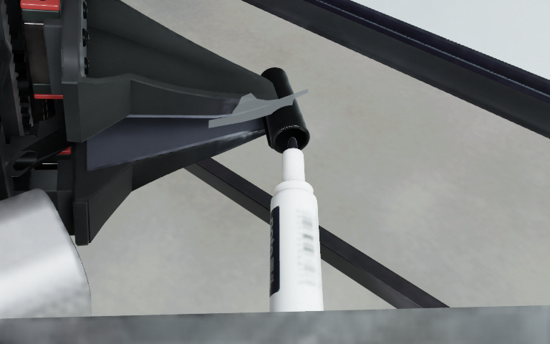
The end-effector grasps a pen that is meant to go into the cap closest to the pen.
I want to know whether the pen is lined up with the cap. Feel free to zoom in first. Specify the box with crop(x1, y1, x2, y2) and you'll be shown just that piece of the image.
crop(220, 70, 360, 210)
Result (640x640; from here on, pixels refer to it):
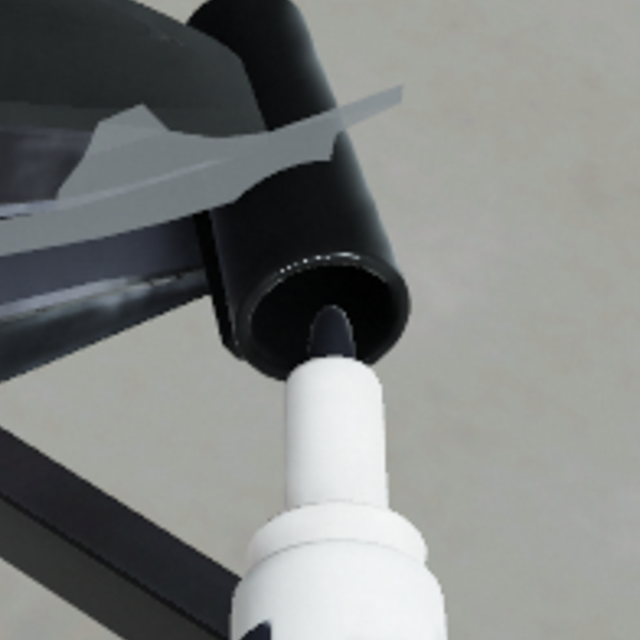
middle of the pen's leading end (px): (330, 309)
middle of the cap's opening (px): (323, 322)
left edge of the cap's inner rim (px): (252, 343)
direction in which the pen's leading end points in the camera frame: [0.00, -0.80, 0.60]
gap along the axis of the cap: 3.1 mm
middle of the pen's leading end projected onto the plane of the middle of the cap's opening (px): (322, 282)
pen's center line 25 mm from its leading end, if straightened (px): (402, 555)
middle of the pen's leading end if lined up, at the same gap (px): (331, 349)
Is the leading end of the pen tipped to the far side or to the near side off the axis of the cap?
near side
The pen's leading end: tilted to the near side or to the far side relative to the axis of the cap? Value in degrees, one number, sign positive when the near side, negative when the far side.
3.1
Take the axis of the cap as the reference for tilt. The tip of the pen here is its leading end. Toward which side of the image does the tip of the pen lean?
Right
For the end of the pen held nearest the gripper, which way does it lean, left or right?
left
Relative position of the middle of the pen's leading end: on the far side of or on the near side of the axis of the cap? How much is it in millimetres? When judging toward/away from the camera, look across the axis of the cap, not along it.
near side, 4.3 mm
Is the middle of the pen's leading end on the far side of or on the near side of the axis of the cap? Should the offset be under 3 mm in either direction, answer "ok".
near side
